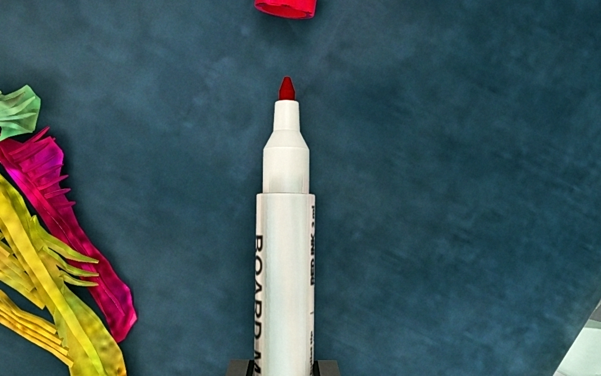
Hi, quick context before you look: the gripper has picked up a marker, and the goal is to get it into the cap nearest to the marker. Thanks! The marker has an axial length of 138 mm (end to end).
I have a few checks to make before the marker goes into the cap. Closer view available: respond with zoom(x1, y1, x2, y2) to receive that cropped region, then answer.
zoom(170, 0, 440, 270)
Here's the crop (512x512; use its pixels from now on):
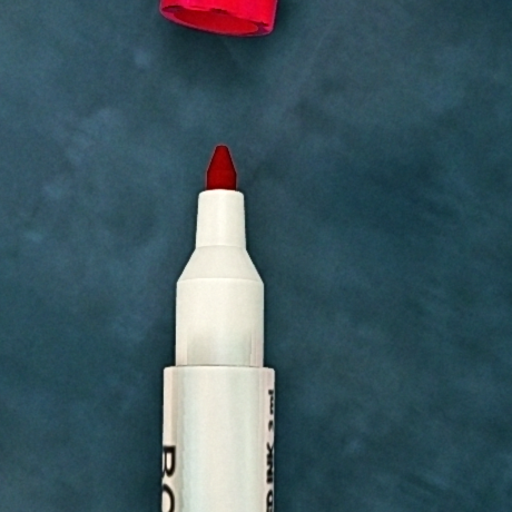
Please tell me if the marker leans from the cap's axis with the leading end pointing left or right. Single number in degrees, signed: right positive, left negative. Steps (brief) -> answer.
Leading end at (221, 146)
50 mm back along its center line: (217, 496)
If it were straight, that would be at (168, 484)
The difference has a component of 48.3 px right
At about 6.94 px/mm, that's 48.3 / 6.94 = 7.0 mm
Its rear end leans asin(7.0 / 50) = 8° that way, so its leading end points left
Final answer: -8
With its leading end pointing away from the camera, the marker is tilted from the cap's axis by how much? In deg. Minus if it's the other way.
10
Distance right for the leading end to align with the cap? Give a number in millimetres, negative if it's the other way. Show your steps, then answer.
Leading end at (221, 146), cap at (216, 21)
Gap along the axis ≈ 18.5 mm
Pushed straight in, it lands at (242, 15)
Its miss has a component of 25.0 px right
Scale that way ≈ 6.91 px/mm
Offset = 25.0 / 6.91 = 3.6 mm
Final answer: -3.6
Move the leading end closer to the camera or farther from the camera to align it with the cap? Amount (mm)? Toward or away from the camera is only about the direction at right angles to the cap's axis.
Farther, 7.1 mm
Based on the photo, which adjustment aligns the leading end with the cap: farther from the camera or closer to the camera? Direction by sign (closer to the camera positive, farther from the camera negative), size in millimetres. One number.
-7.1
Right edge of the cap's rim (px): (258, 29)
